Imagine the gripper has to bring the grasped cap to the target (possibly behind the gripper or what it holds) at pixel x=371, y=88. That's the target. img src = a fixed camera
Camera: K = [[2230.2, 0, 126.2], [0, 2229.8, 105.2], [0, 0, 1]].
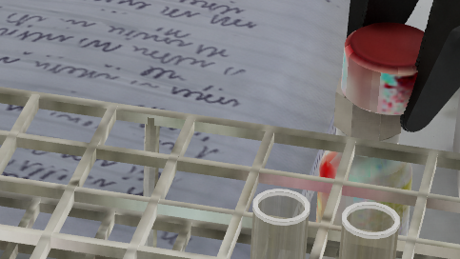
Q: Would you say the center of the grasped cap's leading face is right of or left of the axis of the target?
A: right
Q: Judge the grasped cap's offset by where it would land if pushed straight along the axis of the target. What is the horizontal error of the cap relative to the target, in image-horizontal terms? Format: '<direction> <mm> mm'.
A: right 4.1 mm
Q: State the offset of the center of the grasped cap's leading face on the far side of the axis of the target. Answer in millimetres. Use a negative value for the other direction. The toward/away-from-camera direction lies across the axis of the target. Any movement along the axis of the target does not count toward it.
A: -9.0
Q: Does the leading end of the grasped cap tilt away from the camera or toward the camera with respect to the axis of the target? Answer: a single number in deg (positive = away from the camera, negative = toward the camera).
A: +2
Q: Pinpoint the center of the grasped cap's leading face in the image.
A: x=388, y=90
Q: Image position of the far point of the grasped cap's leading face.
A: x=389, y=65
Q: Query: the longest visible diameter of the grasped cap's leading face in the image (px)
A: 95
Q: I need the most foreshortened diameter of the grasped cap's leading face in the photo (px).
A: 50
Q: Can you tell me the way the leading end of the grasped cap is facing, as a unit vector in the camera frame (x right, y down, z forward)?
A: [-0.03, 0.84, 0.54]
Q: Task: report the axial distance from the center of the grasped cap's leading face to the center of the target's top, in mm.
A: 5.1
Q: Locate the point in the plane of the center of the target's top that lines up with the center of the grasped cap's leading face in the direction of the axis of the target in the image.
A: x=386, y=108
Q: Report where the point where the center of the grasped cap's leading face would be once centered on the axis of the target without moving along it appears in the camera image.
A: x=372, y=70
